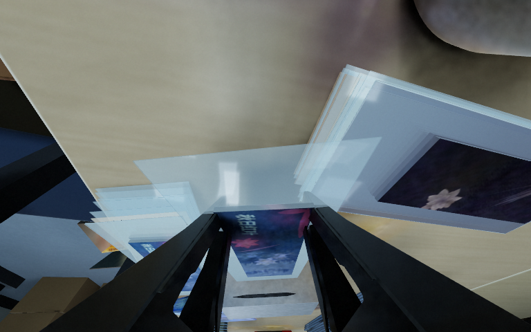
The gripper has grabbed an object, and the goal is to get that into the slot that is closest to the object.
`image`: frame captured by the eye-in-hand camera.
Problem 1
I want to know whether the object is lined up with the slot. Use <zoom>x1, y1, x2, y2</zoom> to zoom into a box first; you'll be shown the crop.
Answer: <zoom>130, 62, 400, 332</zoom>
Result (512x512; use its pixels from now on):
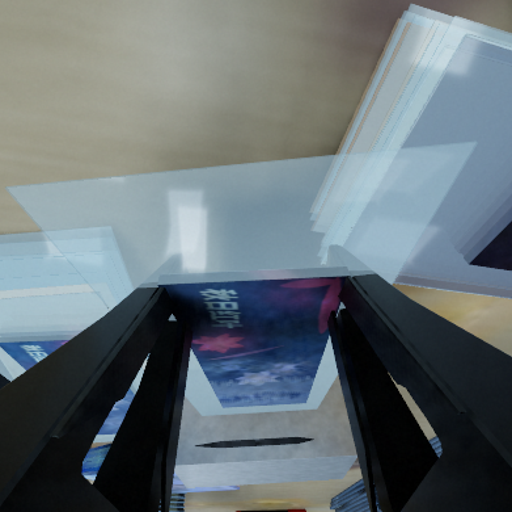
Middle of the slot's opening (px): (254, 442)
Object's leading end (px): (259, 412)
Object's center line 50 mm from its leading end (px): (258, 393)
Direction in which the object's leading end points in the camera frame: [0.02, 0.71, 0.70]
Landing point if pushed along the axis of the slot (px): (260, 418)
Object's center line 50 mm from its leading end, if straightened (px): (258, 378)
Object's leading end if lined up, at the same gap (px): (254, 437)
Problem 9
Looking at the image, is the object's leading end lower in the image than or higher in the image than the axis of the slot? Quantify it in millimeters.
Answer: Higher, 12.8 mm
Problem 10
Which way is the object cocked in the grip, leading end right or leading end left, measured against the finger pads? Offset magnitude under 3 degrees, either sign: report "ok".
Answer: ok
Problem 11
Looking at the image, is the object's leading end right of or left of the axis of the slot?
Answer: Right
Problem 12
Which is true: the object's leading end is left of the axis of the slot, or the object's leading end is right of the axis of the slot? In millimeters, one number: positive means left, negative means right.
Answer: -3.6
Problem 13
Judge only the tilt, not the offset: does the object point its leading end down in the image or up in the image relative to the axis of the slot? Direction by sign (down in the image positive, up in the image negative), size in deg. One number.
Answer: -8
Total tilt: 8 degrees
